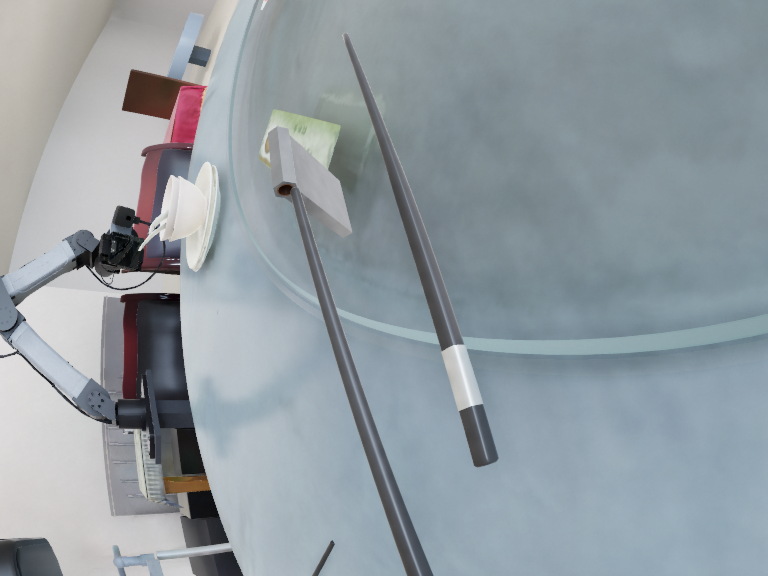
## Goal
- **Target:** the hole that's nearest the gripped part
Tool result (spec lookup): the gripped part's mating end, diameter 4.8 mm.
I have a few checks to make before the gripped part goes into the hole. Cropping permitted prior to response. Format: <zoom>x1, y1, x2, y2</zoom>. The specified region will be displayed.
<zoom>240, 150, 340, 250</zoom>
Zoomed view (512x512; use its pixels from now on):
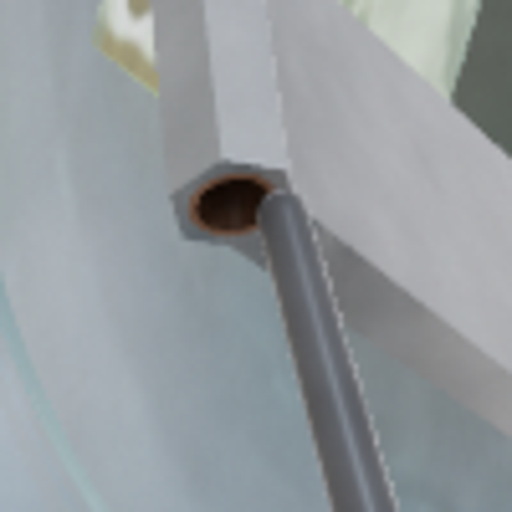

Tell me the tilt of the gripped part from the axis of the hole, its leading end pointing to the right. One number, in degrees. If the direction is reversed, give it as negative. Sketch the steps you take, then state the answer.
Leading end at (279, 202)
20 mm back along its center line: (327, 379)
If it were straight, that would be at (307, 388)
The difference has a component of 21.0 px to the right
At about 12.69 px/mm, that's 21.0 / 12.69 = 1.7 mm
Its rear end leans asin(1.7 / 20) = 5° that way, so its leading end points to the left
=> -5

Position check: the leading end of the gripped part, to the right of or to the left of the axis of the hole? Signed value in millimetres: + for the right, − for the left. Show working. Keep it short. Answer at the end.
Leading end at (279, 202), hole at (234, 205)
Gap along the axis ≈ 1.2 mm
Pushed straight in, it lands at (277, 191)
Its miss has a component of 44.7 px to the right
Scale that way ≈ 11.76 px/mm
Offset = 44.7 / 11.76 = 3.8 mm
=> 3.8

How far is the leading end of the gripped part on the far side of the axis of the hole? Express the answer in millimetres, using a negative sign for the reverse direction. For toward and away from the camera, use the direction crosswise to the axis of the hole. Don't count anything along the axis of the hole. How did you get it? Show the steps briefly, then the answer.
Leading end at (279, 202), hole at (234, 205)
Gap along the axis ≈ 1.2 mm
Pushed straight in, it lands at (277, 191)
Its miss has a component of 6.4 px nearer to the camera
Scale that way ≈ 7.86 px/mm
Offset = 6.4 / 7.86 = 0.8 mm
=> -0.8

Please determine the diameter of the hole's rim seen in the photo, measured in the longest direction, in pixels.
76 px

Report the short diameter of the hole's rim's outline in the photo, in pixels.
51 px

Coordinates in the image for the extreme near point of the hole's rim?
(230, 179)

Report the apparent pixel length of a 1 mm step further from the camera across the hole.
7.8

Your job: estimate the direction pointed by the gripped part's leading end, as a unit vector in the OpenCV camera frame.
[-0.32, -0.84, 0.44]

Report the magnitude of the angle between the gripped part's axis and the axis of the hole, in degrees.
5 degrees
